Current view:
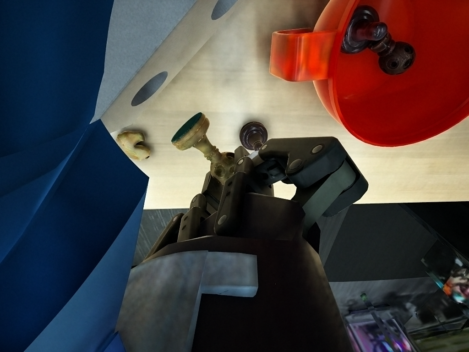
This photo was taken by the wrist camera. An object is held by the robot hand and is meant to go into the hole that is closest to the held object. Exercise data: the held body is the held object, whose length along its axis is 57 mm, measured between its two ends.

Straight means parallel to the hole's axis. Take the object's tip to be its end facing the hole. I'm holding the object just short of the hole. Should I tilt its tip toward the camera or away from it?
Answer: Away from the camera.
